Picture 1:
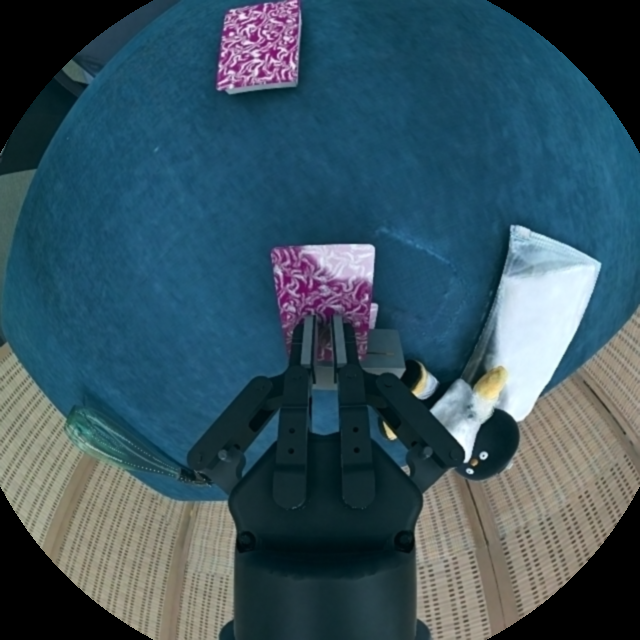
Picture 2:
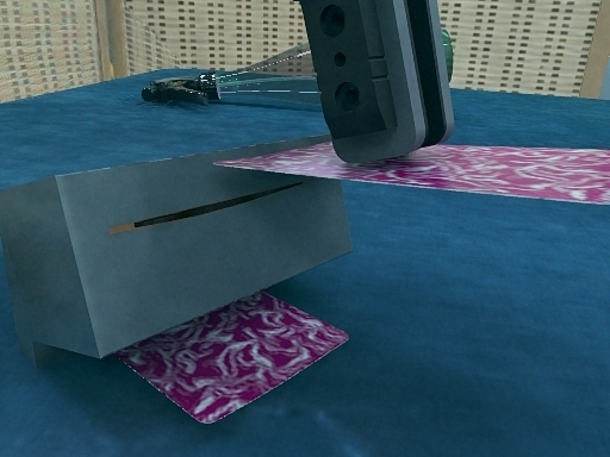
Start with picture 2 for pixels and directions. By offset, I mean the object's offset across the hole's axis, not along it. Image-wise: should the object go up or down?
Down
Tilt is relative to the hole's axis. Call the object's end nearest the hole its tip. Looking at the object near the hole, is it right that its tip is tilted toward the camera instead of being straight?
Yes
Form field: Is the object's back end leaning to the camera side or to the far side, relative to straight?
The back end leans 5° to the far side.
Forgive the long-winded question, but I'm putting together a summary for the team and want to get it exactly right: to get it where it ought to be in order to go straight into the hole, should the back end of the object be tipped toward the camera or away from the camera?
Toward
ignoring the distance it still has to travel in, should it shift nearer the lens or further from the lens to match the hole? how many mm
nearer the lens, 18.3 mm
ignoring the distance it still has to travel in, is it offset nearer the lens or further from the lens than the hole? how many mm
further from the lens, 18.3 mm
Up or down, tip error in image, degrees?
Up 11°
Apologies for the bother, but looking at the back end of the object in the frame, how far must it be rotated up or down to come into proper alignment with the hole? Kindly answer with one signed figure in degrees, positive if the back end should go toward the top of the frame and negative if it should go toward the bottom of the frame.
+11°
